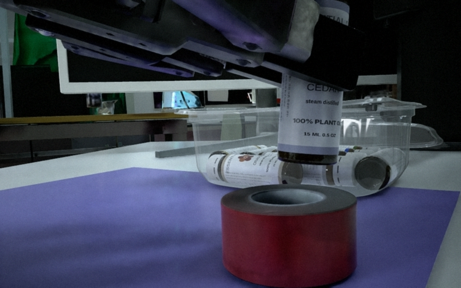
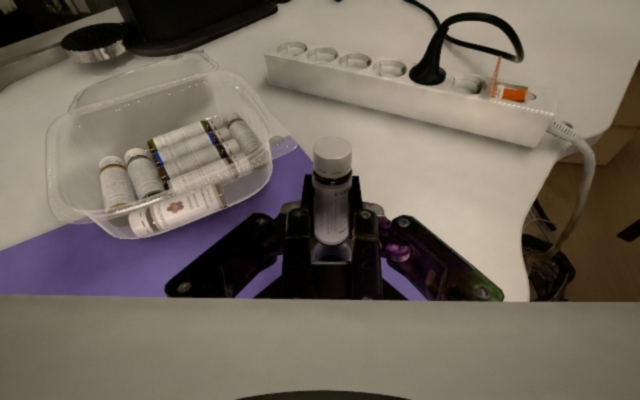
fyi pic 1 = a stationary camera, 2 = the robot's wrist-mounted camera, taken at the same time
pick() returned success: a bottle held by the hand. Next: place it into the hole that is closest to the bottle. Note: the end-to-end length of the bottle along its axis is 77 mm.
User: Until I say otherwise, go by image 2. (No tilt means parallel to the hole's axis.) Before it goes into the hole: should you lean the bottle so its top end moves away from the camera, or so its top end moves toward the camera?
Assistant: toward
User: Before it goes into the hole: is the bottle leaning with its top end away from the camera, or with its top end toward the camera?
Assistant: away
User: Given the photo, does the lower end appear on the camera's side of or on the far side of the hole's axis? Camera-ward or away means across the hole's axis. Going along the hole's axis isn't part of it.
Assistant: Far side
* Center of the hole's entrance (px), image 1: x=286, y=196
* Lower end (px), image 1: x=306, y=162
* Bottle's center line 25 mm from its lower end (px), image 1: x=311, y=98
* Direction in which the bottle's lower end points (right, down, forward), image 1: [-0.06, 1.00, 0.05]
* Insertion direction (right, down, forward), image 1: [0.04, 1.00, 0.08]
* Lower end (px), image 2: x=331, y=234
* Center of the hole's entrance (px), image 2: x=331, y=255
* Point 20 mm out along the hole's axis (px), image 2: x=331, y=240
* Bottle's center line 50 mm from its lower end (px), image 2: x=332, y=183
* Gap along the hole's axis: 1.3 cm
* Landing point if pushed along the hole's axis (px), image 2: x=331, y=244
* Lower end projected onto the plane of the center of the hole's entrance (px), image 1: x=307, y=193
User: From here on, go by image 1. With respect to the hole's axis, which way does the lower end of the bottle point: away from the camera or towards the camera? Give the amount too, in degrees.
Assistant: Towards, 2°
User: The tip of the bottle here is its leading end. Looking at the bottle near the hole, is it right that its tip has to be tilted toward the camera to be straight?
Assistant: No
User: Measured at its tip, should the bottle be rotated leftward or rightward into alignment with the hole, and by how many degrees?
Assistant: Rightward, 5°
